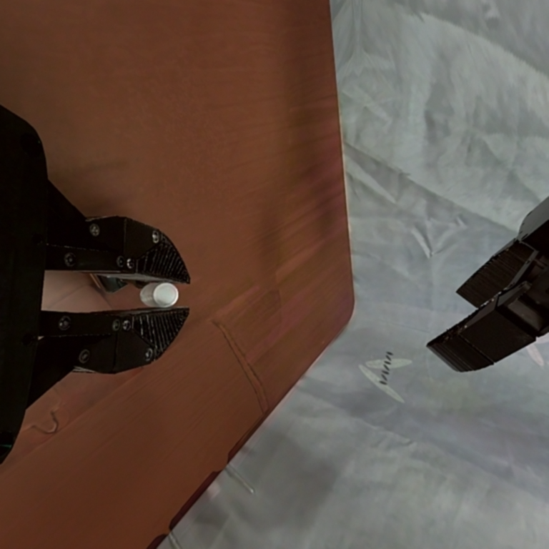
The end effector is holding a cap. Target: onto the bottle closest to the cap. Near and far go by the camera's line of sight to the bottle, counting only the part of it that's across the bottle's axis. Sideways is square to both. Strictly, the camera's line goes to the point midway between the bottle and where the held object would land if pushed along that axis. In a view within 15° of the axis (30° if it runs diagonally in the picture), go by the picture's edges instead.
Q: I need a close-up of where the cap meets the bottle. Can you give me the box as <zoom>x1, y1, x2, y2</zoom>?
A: <zoom>110, 220, 210, 320</zoom>
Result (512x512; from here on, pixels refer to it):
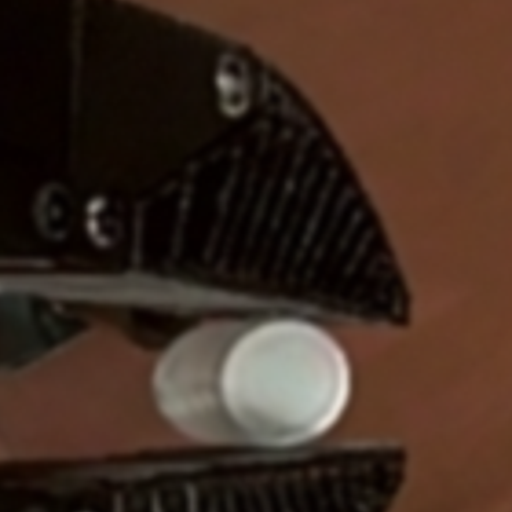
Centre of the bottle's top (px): x=161, y=311
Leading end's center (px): x=218, y=382
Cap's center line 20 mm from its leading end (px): x=261, y=382
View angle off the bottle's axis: 26.2°
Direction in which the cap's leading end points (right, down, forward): [-0.61, 0.06, 0.79]
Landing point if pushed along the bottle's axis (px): x=167, y=358
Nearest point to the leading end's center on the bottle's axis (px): x=212, y=334
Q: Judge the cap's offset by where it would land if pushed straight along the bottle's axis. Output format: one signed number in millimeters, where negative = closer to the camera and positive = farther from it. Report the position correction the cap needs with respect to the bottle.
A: -4
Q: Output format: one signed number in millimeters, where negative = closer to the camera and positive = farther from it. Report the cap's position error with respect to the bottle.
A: 4
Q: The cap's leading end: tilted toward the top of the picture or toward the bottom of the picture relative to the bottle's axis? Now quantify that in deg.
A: 7.3° down
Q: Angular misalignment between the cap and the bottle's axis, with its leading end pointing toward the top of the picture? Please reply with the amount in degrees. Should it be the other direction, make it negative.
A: -7.3
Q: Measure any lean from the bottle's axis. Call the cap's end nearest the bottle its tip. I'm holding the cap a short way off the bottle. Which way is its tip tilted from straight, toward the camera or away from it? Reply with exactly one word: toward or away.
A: away
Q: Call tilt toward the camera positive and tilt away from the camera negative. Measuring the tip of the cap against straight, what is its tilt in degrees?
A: -16.3°
